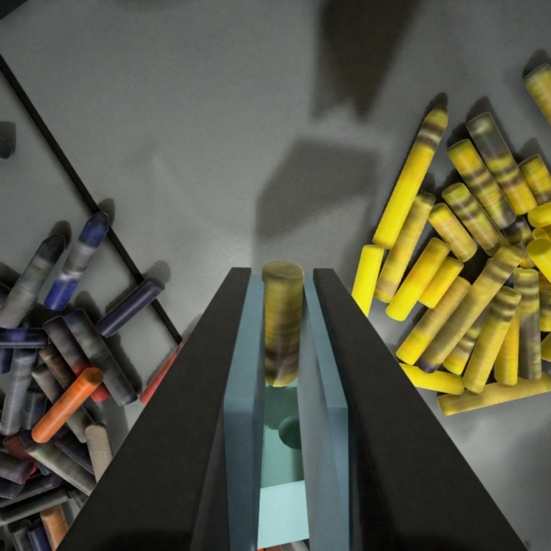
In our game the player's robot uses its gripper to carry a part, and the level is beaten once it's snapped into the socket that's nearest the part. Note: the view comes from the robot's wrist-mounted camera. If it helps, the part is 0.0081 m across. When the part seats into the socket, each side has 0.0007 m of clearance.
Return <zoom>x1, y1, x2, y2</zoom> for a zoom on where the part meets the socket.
<zoom>130, 250, 400, 520</zoom>
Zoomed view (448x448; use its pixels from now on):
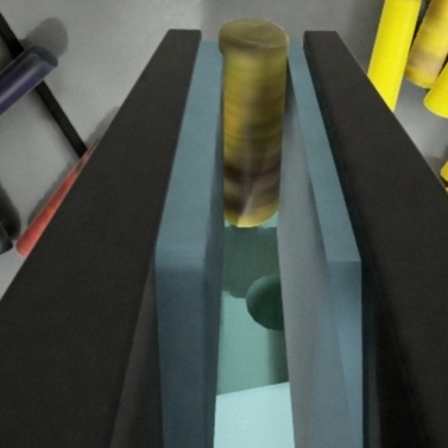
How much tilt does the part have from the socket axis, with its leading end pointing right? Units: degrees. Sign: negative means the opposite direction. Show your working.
Leading end at (249, 212)
20 mm back along its center line: (253, 83)
If it were straight, that would be at (252, 90)
The difference has a component of 0.0 px left
At about 8.39 px/mm, that's 0.0 / 8.39 = 0.0 mm
Its back end leans asin(0.0 / 20) = 0° that way
Answer: 0
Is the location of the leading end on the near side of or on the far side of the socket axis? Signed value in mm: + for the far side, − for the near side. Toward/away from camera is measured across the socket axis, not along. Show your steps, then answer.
Leading end at (249, 212), socket at (277, 301)
Gap along the axis ≈ 19.0 mm
Pushed straight in, it lands at (246, 302)
Its miss has a component of 3.9 px to the near side
Scale that way ≈ 5.86 px/mm
Offset = 3.9 / 5.86 = 0.7 mm
Answer: -0.7
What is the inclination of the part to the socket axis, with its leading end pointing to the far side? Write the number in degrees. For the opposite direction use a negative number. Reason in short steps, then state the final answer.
Leading end at (249, 212)
20 mm back along its center line: (253, 83)
If it were straight, that would be at (252, 90)
The difference has a component of 8.2 px to the far side
At about 4.74 px/mm, that's 8.2 / 4.74 = 1.7 mm
Its back end leans asin(1.7 / 20) = 5° that way, so its leading end points to the near side
Answer: -5
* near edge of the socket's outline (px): (276, 331)
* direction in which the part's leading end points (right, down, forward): [-0.02, 0.91, 0.42]
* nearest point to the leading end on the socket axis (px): (283, 211)
